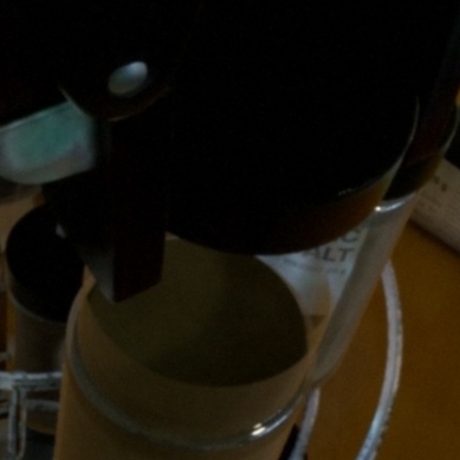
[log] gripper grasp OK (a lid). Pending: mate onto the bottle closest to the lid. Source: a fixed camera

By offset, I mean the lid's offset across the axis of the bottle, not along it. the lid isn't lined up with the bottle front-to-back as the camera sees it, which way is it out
back, away from the camera
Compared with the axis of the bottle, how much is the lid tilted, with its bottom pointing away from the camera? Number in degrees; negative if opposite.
8
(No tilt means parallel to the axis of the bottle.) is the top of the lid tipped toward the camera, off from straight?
yes
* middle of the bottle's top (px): (199, 321)
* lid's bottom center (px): (246, 123)
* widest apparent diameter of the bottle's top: 221 px
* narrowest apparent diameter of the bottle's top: 183 px
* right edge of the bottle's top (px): (306, 348)
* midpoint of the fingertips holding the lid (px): (247, 181)
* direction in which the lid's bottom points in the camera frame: [-0.21, 0.62, 0.76]
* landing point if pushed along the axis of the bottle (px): (203, 284)
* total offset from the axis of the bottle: 7.8 mm
